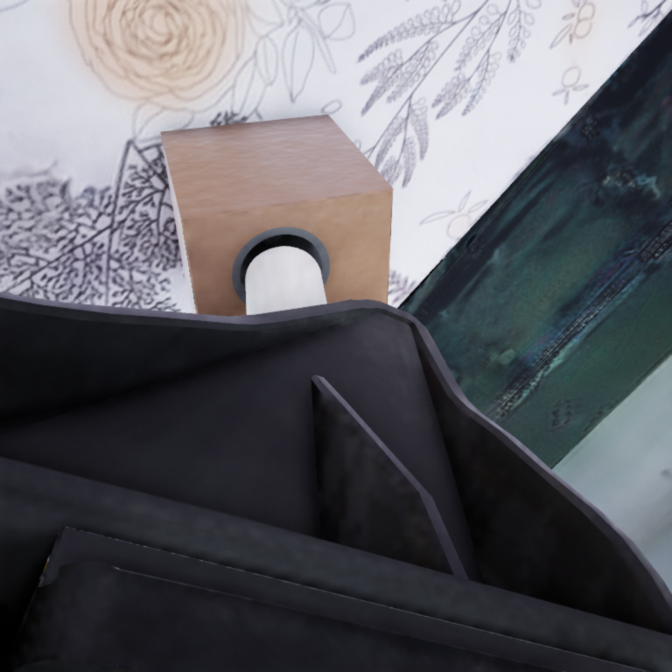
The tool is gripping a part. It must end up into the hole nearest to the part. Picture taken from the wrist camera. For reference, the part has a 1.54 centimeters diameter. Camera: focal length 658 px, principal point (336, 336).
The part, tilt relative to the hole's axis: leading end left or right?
Right
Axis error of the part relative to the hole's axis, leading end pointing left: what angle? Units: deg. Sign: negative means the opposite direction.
-9.8
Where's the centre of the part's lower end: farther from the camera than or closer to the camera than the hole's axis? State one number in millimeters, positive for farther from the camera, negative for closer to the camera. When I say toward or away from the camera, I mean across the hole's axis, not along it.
-2.3
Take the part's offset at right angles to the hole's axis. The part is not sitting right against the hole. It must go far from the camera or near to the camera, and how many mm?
Far from the camera, by 2.3 mm.
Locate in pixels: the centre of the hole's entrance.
(281, 272)
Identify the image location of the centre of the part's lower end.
(283, 276)
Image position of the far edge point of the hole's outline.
(295, 303)
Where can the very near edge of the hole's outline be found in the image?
(266, 238)
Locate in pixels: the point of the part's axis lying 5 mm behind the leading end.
(285, 290)
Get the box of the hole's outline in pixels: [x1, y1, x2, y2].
[239, 234, 322, 307]
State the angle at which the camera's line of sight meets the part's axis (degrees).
34.6
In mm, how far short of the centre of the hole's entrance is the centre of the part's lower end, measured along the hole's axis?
5.3 mm
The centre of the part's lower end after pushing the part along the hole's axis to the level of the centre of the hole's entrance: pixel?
(277, 264)
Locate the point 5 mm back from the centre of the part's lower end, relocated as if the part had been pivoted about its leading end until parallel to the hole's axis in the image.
(288, 289)
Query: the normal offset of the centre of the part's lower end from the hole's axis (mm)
2.3
